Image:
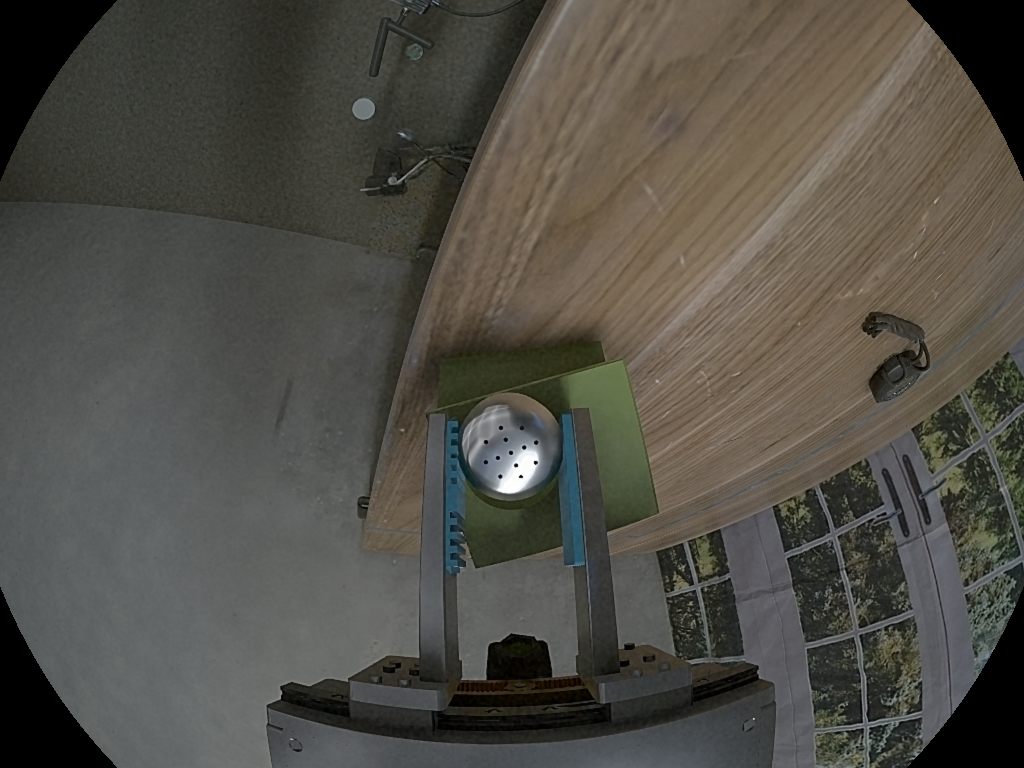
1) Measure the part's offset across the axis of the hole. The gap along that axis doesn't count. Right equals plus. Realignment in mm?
1.2 mm

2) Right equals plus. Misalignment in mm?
-1.2 mm

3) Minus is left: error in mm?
-1.2 mm

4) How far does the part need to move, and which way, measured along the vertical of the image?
10.7 mm toward the bottom

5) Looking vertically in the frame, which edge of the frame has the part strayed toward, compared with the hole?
The top edge

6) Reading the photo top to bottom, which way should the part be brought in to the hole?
Toward the bottom
